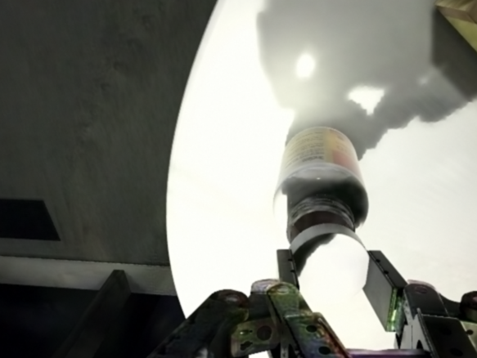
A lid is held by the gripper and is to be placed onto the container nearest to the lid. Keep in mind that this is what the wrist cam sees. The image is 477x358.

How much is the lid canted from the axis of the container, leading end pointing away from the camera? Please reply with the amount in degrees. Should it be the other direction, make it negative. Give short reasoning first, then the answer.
Leading end at (325, 259)
10 mm back along its center line: (329, 269)
If it were straight, that would be at (326, 273)
The difference has a component of 3.2 px closer to the camera
At about 1.54 px/mm, that's 3.2 / 1.54 = 2.1 mm
Its tail end leans asin(2.1 / 10) = 12° that way, so its leading end points farther from the camera
Answer: 12
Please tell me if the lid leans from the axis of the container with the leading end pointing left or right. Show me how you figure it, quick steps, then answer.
Leading end at (325, 259)
10 mm back along its center line: (329, 269)
If it were straight, that would be at (326, 273)
The difference has a component of 3.2 px right
At about 2.11 px/mm, that's 3.2 / 2.11 = 1.5 mm
Its tail end leans asin(1.5 / 10) = 9° that way, so its leading end points left
Answer: Left
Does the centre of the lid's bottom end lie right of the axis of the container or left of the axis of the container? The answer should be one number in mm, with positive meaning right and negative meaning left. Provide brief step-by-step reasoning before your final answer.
Leading end at (325, 259), container at (320, 236)
Gap along the axis ≈ 14.2 mm
Pushed straight on, it lands at (324, 242)
Its miss has a component of 4.1 px right
Scale that way ≈ 1.89 px/mm
Offset = 4.1 / 1.89 = 2.2 mm
Answer: 2.2
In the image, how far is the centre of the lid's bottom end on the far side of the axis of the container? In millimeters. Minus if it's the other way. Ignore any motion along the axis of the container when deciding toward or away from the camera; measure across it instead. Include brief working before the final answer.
Leading end at (325, 259), container at (320, 236)
Gap along the axis ≈ 14.2 mm
Pushed straight on, it lands at (324, 242)
Its miss has a component of 6.4 px farther from the camera
Scale that way ≈ 1.48 px/mm
Offset = 6.4 / 1.48 = 4.3 mm
Answer: 4.3
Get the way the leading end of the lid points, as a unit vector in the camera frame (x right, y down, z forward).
[-0.01, -0.39, 0.92]
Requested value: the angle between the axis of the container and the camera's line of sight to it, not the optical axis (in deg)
37
